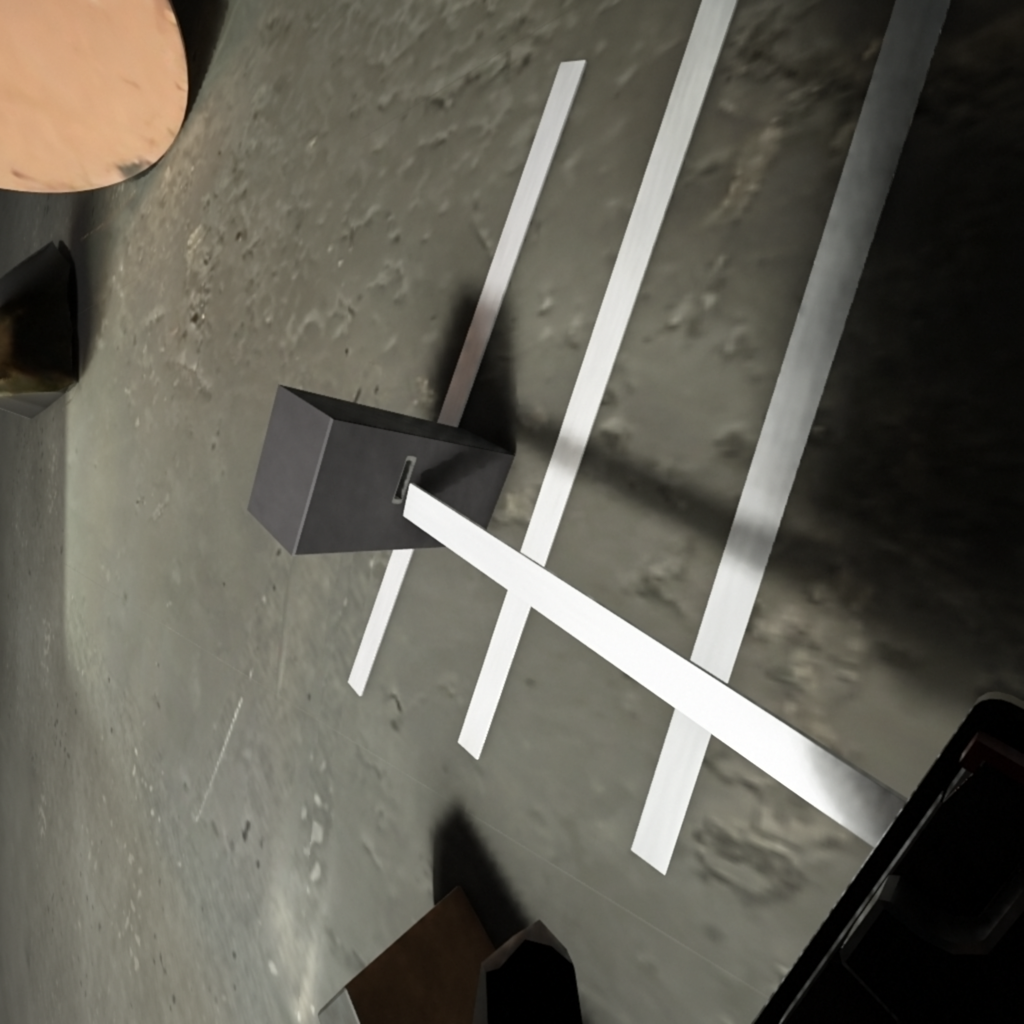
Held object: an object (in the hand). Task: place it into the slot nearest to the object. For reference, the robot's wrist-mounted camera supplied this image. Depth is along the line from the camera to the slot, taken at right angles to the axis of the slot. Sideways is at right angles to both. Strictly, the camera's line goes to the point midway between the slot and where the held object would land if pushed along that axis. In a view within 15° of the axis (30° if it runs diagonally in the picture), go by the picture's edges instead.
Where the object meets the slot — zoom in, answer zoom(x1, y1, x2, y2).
zoom(340, 440, 480, 580)
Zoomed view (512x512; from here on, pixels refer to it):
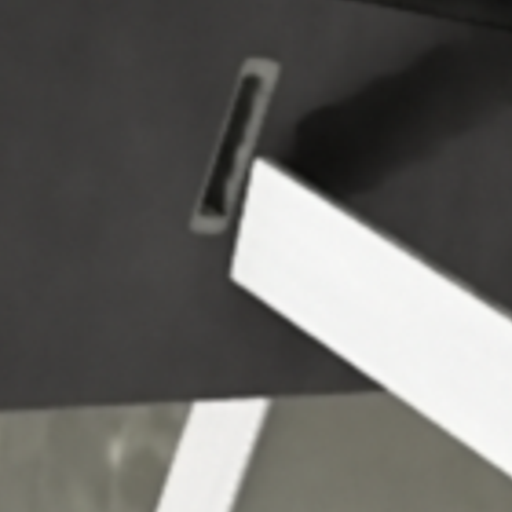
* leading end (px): [250, 218]
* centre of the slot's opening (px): [234, 147]
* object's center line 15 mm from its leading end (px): [341, 279]
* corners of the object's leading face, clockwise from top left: [256, 158], [270, 156], [245, 275], [231, 278]
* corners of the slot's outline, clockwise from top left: [243, 73], [273, 77], [226, 218], [196, 216]
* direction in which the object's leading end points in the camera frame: [-0.74, -0.43, 0.52]
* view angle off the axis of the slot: 44°
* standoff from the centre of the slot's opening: 2.2 mm
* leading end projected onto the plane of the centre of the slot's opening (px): [238, 209]
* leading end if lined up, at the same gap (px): [247, 155]
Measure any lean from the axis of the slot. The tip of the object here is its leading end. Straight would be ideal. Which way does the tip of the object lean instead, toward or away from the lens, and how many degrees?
Toward the lens, 2°
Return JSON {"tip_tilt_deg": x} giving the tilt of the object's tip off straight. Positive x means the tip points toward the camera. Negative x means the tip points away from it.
{"tip_tilt_deg": 2}
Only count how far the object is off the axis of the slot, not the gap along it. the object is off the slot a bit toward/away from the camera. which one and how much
away, 5.7 mm
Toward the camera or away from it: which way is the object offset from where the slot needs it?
Away
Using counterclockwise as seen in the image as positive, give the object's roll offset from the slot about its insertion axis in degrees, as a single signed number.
9
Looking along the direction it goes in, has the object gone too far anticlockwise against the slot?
Yes
